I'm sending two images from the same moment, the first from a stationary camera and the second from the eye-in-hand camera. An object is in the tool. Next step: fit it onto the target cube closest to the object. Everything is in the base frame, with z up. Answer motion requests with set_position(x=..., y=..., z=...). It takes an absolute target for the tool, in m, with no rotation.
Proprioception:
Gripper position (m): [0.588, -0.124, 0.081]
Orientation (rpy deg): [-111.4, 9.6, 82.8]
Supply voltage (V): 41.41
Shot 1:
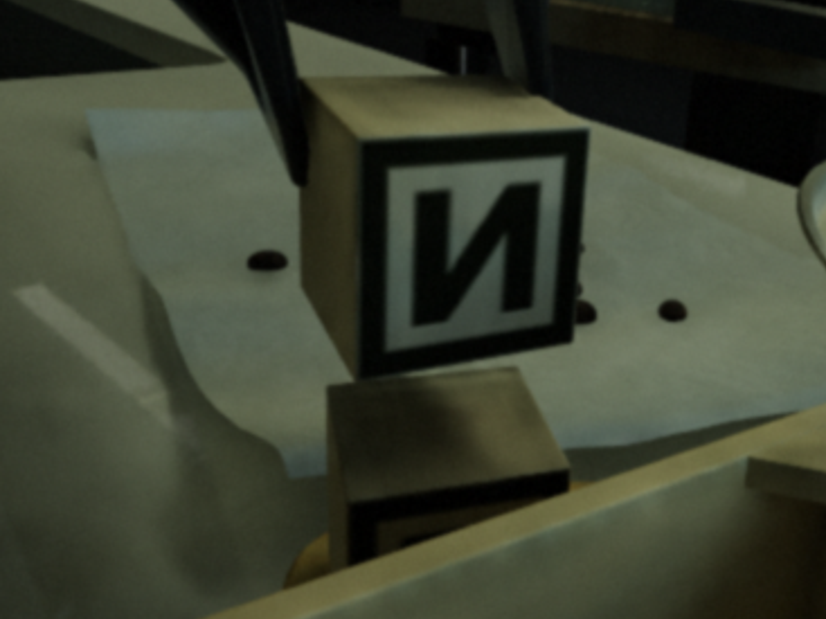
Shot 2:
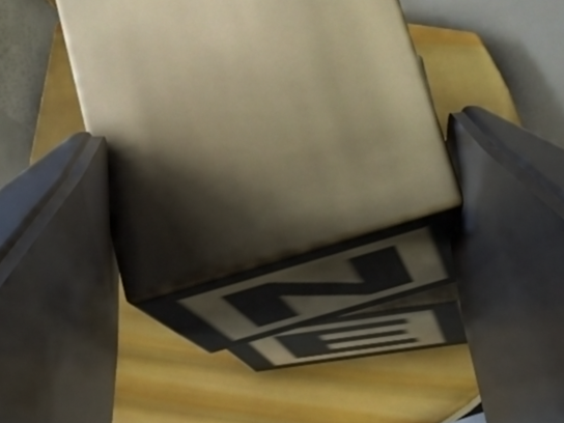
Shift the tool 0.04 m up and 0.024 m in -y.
set_position(x=0.588, y=-0.148, z=0.121)
